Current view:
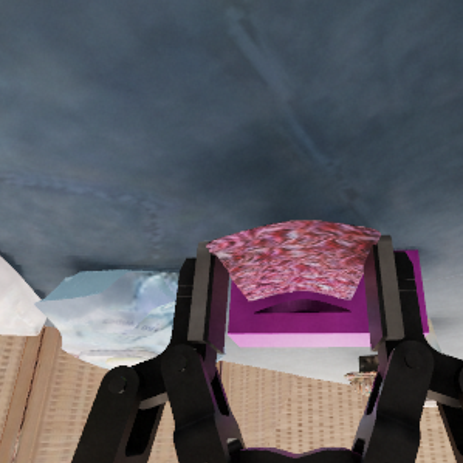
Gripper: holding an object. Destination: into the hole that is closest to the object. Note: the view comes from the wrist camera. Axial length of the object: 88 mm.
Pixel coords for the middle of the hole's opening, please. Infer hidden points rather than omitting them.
x=301, y=306
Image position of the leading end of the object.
x=299, y=295
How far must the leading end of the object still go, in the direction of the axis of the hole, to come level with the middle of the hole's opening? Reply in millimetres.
Unclear at this size: about 1 to 23 mm. A closer look would settle it.
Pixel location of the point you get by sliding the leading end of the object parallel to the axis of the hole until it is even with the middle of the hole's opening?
x=301, y=306
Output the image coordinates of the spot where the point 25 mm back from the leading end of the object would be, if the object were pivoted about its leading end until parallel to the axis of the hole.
x=297, y=278
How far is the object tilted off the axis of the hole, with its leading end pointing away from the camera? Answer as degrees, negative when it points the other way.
+6
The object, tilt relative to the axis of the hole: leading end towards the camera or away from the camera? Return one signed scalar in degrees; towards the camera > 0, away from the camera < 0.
-6
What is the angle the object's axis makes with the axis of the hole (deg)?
6
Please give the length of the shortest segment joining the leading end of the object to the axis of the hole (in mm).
0.4
